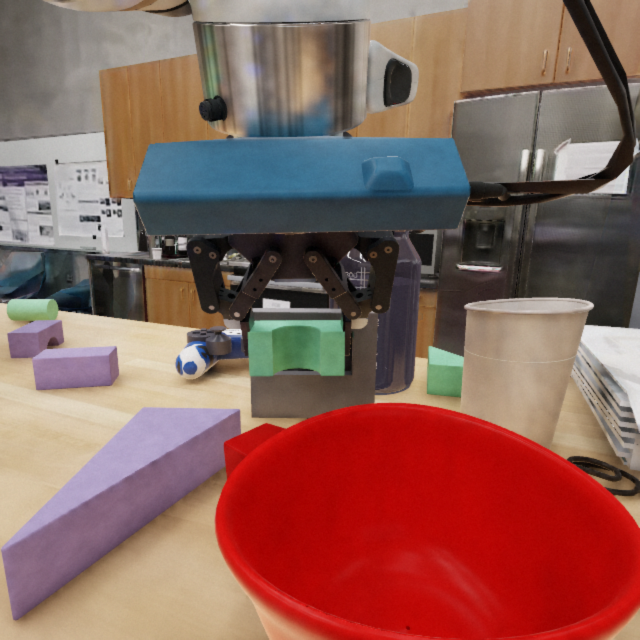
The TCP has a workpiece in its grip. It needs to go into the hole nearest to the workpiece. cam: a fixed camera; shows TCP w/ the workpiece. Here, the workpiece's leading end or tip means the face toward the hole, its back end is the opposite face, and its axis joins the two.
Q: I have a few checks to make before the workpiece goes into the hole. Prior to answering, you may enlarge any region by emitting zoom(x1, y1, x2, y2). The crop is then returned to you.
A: zoom(160, 240, 380, 460)
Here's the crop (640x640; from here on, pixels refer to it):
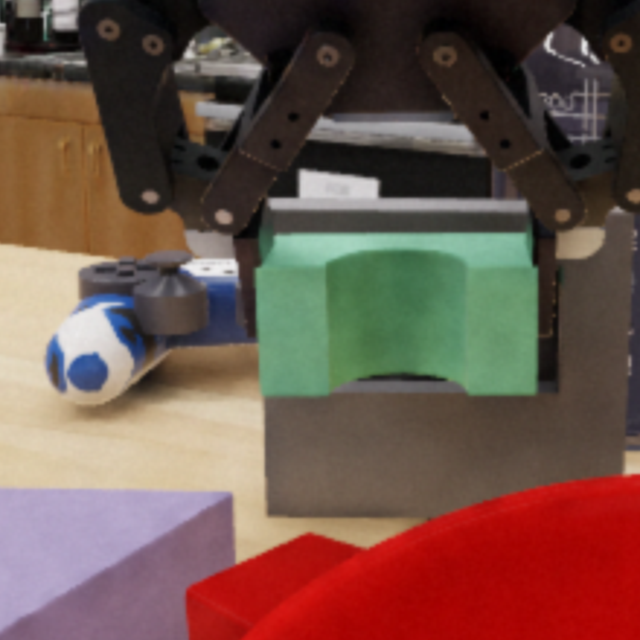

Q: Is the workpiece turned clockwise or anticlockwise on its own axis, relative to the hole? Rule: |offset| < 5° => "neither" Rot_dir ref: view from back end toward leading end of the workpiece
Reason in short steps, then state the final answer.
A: Across its leading end, its midline runs from x=277, y=294 to x=529, y=293
Matched to the hole, that would run from x=277, y=293 to x=529, y=295
So it's rolled about 1° anticlockwise
Answer: neither

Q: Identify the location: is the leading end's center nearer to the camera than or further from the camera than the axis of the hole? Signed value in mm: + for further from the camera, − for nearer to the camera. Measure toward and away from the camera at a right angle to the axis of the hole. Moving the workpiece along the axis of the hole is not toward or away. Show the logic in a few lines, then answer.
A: Leading end at x=403, y=294, hole at x=435, y=329
Gap along the axis ≈ 20.3 mm
Pushed straight in, it lands at x=406, y=276
Its miss has a component of 48.6 px nearer to the camera
Scale that way ≈ 3.13 px/mm
Offset = 48.6 / 3.13 = 15.5 mm
Answer: -15.5

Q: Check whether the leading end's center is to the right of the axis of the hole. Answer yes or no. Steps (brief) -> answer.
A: Leading end at x=403, y=294, hole at x=435, y=329
Gap along the axis ≈ 20.3 mm
Pushed straight in, it lands at x=406, y=276
Its miss has a component of 35.3 px to the left
Scale that way ≈ 3.24 px/mm
Offset = 35.3 / 3.24 = 10.9 mm
Answer: no

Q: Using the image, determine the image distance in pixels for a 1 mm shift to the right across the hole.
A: 3.2

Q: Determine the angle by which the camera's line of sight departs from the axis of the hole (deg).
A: 17

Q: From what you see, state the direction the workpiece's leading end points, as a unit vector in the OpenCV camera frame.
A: [0.00, -0.23, 0.97]

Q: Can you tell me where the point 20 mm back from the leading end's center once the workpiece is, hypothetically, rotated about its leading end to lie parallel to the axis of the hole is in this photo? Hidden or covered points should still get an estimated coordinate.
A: x=399, y=313
